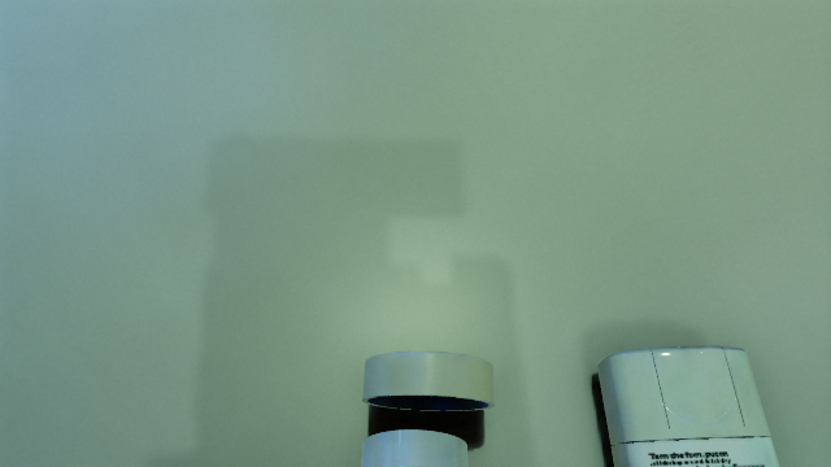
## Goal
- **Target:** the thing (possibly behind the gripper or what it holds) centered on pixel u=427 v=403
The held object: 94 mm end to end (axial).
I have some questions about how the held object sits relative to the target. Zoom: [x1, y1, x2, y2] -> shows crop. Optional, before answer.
[260, 197, 530, 467]
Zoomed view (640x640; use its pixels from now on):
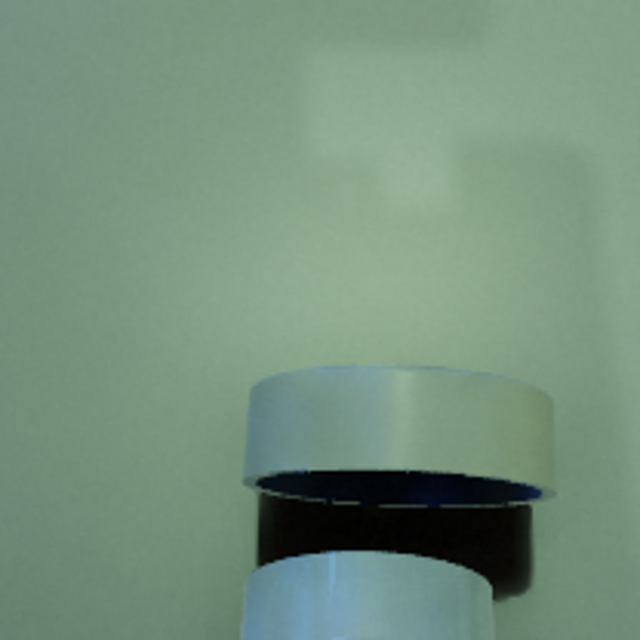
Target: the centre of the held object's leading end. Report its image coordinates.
[368, 590]
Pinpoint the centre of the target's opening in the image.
[398, 489]
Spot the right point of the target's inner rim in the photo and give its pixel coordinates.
[543, 495]
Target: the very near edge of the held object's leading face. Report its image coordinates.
[367, 551]
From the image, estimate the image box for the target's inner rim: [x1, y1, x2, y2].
[256, 470, 542, 506]
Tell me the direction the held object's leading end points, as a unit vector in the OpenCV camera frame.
[0.02, -0.79, 0.61]
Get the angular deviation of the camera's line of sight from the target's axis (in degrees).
84°
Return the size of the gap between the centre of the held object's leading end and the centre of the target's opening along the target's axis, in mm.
11.7 mm
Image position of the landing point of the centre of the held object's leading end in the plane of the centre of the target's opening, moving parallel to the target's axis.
[371, 492]
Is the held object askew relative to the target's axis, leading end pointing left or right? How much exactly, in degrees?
left, 1°
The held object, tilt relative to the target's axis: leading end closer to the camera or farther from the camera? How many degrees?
farther, 13°
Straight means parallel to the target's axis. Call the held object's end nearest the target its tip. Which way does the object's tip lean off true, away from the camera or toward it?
Away
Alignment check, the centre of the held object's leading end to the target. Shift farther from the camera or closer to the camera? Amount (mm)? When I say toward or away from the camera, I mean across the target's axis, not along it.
Unclear from this view: probably between 10.0 mm closer and 4.0 mm farther. I'd look again from closer, or from another side.
